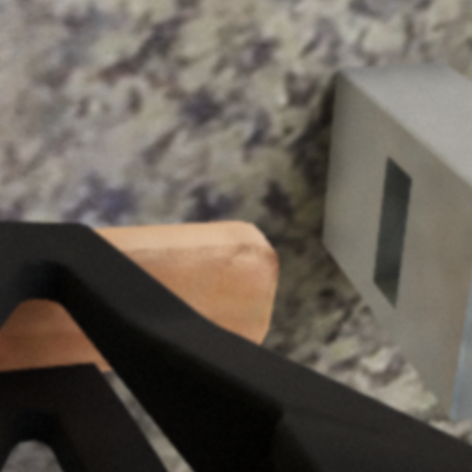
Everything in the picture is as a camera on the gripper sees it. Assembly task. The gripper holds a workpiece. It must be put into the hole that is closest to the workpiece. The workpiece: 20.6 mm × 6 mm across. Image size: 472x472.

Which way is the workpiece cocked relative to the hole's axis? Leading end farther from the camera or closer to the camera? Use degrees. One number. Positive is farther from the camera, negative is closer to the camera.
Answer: 6
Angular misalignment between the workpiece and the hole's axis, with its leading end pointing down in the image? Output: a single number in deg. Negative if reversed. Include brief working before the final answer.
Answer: Leading end at [266, 288]
30 mm back along its center line: [71, 302]
If it were straight, that would be at [68, 307]
The difference has a component of 4.9 px up in the image
At about 7.05 px/mm, that's 4.9 / 7.05 = 0.7 mm
Its rear end leans asin(0.7 / 30) = 1° that way, so its leading end points down in the image
=> 1
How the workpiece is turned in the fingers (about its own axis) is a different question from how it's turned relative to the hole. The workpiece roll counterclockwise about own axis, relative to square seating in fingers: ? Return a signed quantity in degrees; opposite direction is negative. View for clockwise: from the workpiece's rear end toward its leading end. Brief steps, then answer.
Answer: Across its leading end, its midline runs from [257, 334] to [275, 239]
Square in the fingers, that would run from [258, 335] to [274, 239]
So it's rolled about 1° clockwise
=> -1
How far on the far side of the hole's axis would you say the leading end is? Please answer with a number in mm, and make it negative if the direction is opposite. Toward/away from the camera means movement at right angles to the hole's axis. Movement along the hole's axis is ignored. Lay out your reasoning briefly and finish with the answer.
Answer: Leading end at [266, 288], hole at [391, 232]
Gap along the axis ≈ 22.5 mm
Pushed straight in, it lands at [405, 275]
Its miss has a component of 8.4 px closer to the camera
Scale that way ≈ 2.71 px/mm
Offset = 8.4 / 2.71 = 3.1 mm
=> -3.1
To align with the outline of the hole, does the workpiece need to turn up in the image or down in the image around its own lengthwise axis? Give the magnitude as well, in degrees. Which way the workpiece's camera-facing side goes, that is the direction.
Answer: up, 3°
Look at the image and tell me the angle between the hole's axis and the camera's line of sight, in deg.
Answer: 66°
